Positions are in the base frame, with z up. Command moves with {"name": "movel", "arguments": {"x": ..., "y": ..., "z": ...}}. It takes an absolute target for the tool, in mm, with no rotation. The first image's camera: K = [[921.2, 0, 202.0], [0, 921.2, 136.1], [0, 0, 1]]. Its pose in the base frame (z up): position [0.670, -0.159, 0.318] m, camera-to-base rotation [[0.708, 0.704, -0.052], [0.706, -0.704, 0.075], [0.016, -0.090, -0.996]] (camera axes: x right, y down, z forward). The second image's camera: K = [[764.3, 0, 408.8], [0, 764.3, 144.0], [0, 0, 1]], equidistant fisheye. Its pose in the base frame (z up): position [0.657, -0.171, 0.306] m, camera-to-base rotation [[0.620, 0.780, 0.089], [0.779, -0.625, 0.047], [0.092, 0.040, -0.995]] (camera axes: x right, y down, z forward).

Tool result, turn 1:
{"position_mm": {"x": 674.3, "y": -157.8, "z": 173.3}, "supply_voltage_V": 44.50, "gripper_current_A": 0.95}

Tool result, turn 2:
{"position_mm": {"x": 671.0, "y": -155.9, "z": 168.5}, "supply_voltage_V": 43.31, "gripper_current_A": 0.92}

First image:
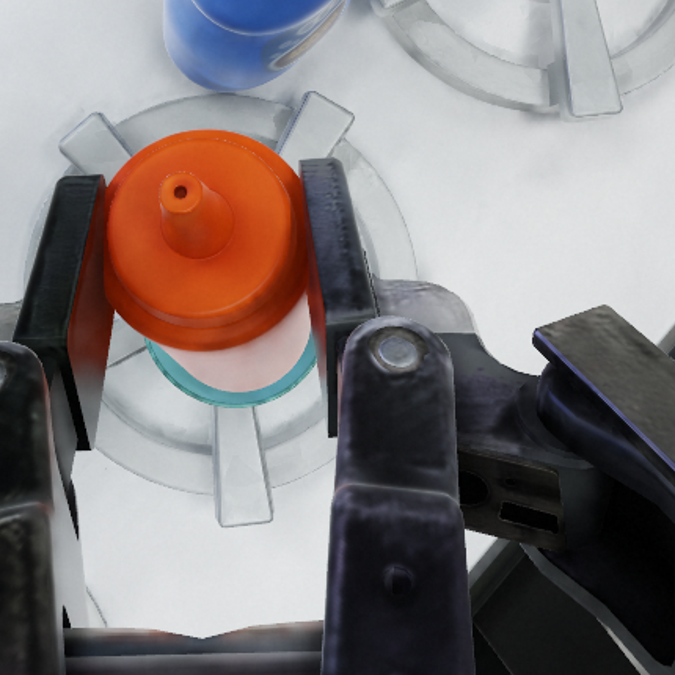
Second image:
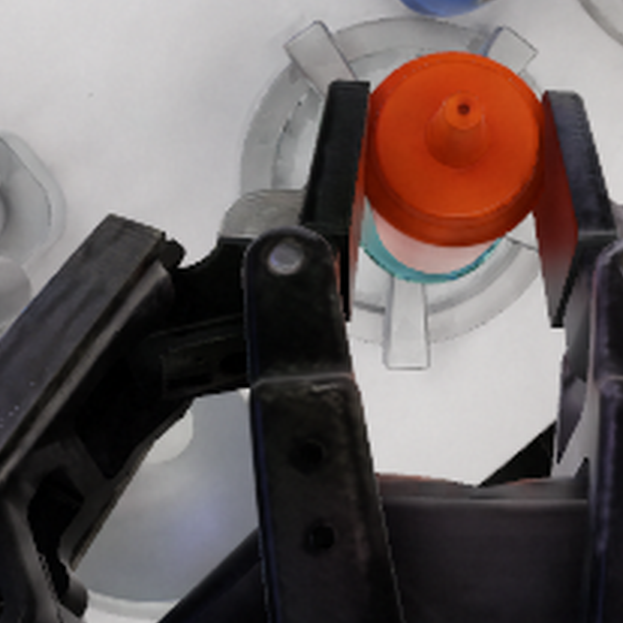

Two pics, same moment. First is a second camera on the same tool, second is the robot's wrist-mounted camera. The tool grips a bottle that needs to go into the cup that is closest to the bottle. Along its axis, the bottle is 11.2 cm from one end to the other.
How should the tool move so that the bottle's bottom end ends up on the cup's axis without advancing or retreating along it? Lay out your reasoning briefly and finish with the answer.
Now at {"x": 671.0, "y": -155.9, "z": 168.5}
Move by {"x": -0.1, "y": 0.3, "z": 0.0}
x: 671.0 - 0.1 = 670.9
y: -155.9 + 0.3 = -155.6
z: 168.5 + 0.0 = 168.5
Final answer: {"name": "movel", "arguments": {"x": 670.9, "y": -155.6, "z": 168.5}}
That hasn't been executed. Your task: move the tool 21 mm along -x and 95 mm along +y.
{"name": "movel", "arguments": {"x": 650.0, "y": -60.9, "z": 168.5}}
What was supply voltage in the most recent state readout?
43.31 V
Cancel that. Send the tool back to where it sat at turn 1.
{"name": "movel", "arguments": {"x": 674.3, "y": -157.8, "z": 173.3}}
